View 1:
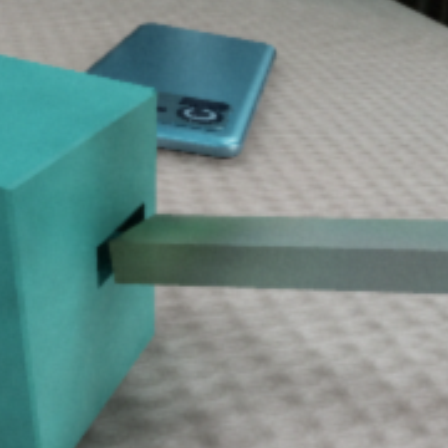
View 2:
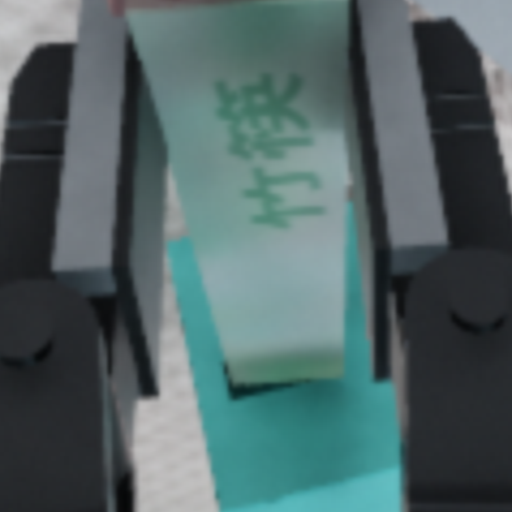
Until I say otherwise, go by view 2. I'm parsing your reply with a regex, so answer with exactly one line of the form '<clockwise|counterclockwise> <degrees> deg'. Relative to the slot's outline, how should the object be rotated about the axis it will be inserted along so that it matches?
counterclockwise 9.9 deg
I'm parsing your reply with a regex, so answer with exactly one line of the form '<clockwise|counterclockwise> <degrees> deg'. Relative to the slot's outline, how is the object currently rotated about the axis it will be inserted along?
clockwise 9.9 deg
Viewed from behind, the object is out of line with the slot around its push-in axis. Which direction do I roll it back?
Counterclockwise
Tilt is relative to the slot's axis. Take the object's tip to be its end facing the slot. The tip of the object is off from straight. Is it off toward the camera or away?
away
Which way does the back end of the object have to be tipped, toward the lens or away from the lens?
Away from the lens
